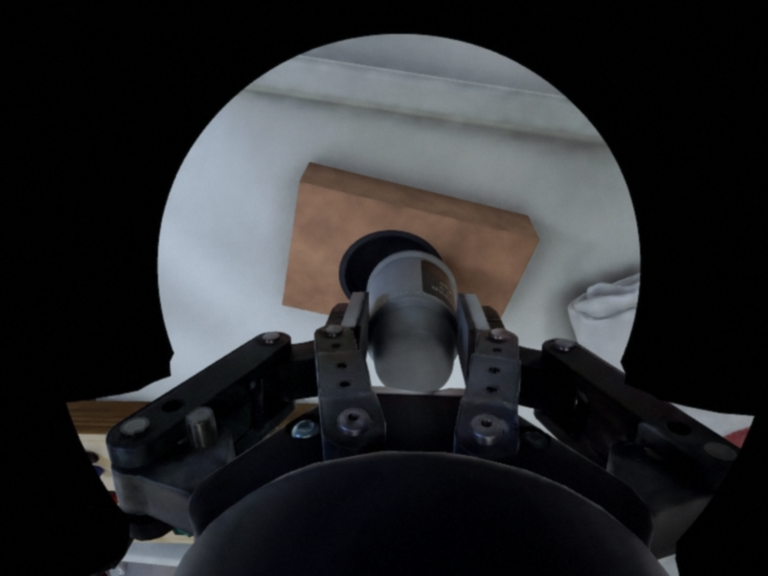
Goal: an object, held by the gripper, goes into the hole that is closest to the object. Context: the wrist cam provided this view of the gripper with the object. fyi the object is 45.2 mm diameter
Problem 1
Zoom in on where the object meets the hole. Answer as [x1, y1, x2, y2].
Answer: [240, 210, 530, 500]
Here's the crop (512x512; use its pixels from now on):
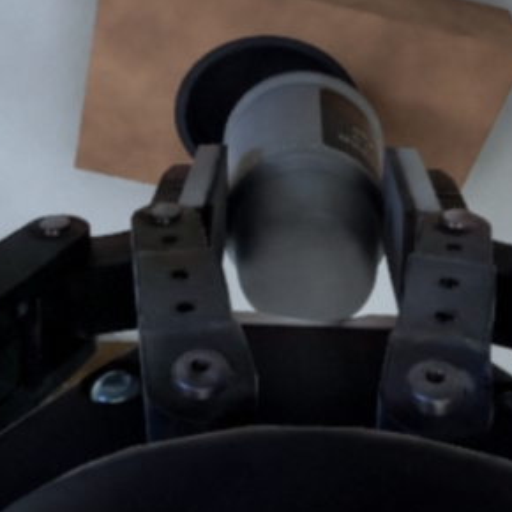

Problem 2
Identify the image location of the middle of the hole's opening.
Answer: (268, 119)

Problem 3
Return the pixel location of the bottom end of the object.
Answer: (302, 145)

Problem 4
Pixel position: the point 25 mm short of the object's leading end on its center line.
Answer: (303, 181)

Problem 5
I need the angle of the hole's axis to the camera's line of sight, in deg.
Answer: 33

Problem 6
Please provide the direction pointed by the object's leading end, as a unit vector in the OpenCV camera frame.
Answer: [0.04, -0.37, 0.93]

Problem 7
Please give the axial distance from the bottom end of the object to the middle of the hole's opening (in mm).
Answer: 6.1

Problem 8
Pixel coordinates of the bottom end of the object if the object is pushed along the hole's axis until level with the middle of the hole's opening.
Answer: (302, 133)

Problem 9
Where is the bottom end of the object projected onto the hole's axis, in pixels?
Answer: (267, 130)

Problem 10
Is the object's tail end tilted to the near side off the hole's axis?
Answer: yes

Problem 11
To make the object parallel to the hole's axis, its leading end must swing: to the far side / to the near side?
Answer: near side

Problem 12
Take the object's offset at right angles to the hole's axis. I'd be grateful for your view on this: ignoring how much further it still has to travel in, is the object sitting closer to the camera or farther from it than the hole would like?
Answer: farther
